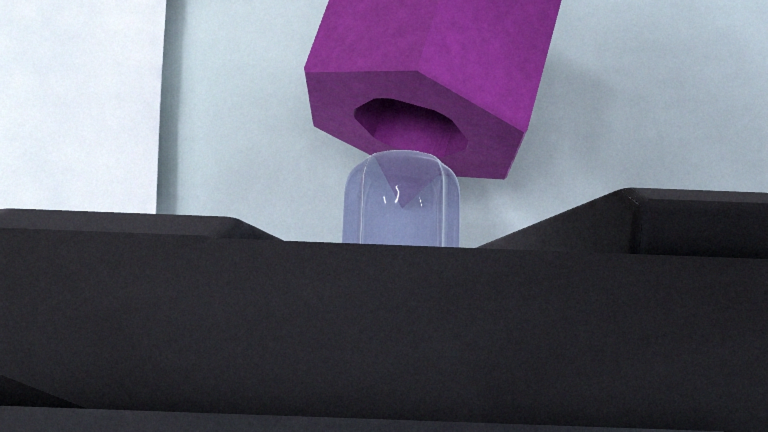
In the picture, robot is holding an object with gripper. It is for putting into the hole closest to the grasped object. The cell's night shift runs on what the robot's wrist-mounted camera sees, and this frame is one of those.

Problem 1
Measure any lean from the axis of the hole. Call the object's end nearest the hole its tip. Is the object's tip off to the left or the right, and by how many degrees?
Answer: The left, 14°

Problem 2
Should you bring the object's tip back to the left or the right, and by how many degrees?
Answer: The right, 14°

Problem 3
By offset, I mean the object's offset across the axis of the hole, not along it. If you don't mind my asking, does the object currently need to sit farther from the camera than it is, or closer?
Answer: farther

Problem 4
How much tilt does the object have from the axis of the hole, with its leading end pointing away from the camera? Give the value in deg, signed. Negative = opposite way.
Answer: 3

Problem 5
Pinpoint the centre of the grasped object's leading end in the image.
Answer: (403, 160)

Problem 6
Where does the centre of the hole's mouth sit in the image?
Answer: (410, 129)

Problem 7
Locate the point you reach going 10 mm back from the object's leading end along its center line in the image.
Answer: (401, 218)

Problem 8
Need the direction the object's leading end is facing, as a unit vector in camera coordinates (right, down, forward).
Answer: [0.03, -0.94, 0.34]

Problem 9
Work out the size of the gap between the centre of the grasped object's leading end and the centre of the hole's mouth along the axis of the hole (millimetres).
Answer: 8.7 mm

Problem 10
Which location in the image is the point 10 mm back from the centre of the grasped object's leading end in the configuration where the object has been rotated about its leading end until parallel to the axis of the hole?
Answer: (385, 216)

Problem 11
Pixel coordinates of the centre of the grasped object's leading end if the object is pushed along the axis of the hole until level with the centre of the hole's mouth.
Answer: (417, 114)

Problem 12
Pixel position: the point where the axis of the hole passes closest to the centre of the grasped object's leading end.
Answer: (396, 173)

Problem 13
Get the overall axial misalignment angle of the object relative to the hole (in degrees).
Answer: 15°
